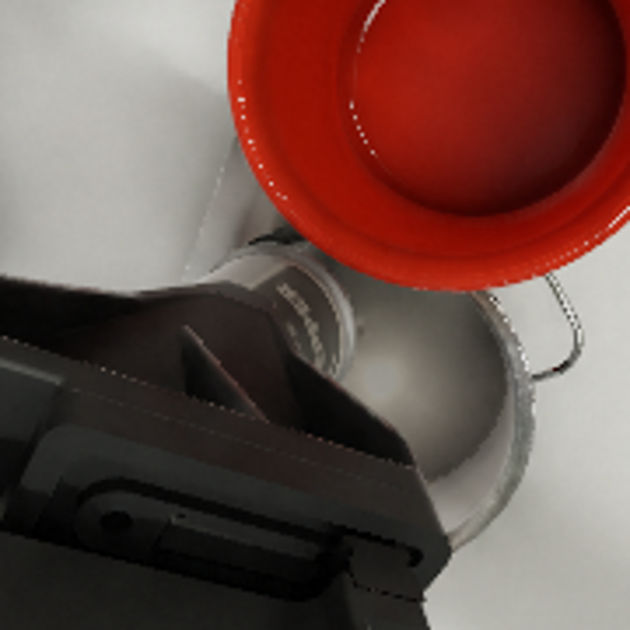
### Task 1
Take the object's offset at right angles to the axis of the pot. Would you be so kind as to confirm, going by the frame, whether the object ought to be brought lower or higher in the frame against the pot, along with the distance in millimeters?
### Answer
Lower, 20.1 mm
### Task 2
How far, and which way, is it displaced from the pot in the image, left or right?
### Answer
17.0 mm left
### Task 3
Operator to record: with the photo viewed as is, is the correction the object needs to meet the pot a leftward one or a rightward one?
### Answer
Rightward
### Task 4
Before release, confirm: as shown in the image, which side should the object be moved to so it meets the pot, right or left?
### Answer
Right
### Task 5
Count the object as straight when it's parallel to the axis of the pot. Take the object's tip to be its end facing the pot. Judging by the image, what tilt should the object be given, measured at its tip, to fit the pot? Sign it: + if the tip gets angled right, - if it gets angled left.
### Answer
-5°
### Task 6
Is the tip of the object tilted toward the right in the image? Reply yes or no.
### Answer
yes
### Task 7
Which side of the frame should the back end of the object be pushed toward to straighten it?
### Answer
Right
